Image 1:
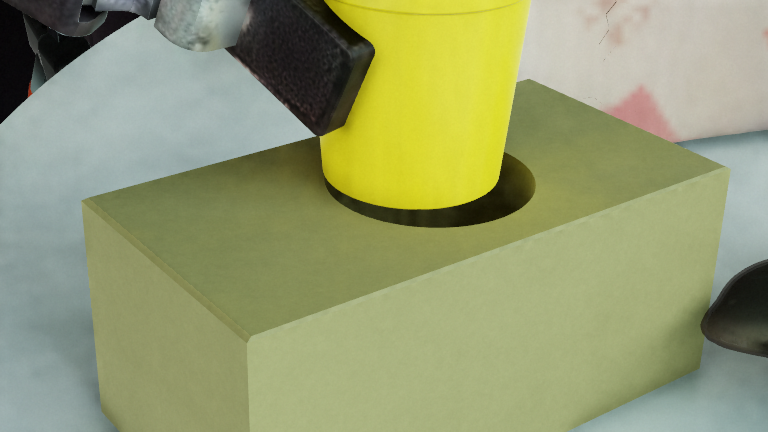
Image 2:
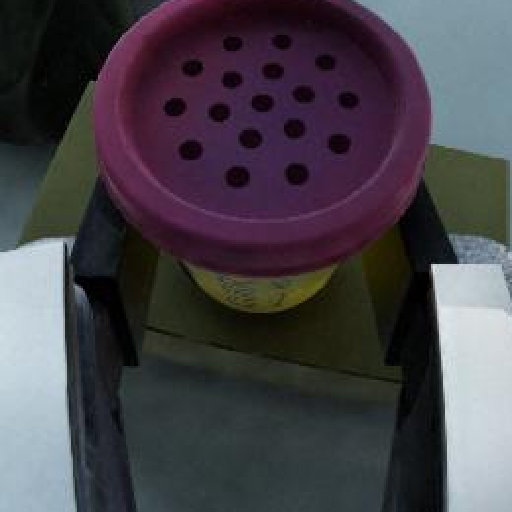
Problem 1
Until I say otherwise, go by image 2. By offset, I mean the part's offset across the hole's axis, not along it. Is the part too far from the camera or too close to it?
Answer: Too close to the camera, by 5 mm.
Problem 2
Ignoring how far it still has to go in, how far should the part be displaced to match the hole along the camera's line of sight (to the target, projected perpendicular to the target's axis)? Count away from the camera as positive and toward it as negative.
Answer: +5 mm
